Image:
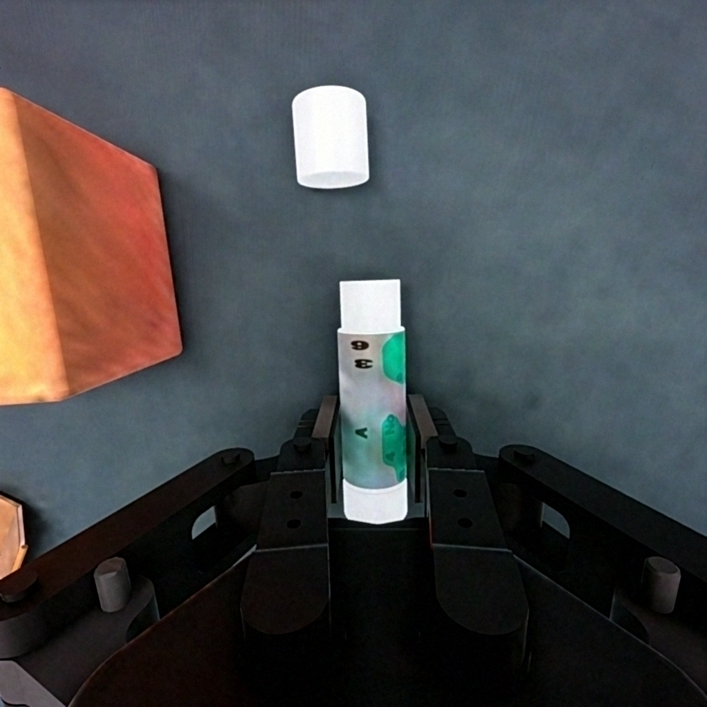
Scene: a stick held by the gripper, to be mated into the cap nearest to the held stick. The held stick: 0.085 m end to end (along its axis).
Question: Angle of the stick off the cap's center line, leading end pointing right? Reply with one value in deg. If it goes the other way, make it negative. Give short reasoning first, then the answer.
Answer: Leading end at (369, 280)
50 mm back along its center line: (373, 421)
If it were straight, that would be at (376, 421)
The difference has a component of 2.7 px left
At about 2.79 px/mm, that's 2.7 / 2.79 = 1.0 mm
Its back end leans asin(1.0 / 50) = 1° that way, so its leading end points right
Answer: 1
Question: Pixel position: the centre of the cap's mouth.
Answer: (333, 180)
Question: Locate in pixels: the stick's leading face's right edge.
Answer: (399, 279)
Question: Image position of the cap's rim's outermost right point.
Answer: (364, 178)
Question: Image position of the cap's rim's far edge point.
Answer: (334, 187)
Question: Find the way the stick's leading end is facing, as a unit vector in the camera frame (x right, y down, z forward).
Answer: [-0.03, -0.98, -0.17]
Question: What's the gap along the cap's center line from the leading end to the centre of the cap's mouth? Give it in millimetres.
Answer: 33.3 mm
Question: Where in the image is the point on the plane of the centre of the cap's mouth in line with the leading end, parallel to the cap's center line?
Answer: (365, 176)
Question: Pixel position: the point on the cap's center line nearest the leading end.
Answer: (339, 282)
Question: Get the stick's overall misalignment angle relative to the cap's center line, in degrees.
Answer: 1°
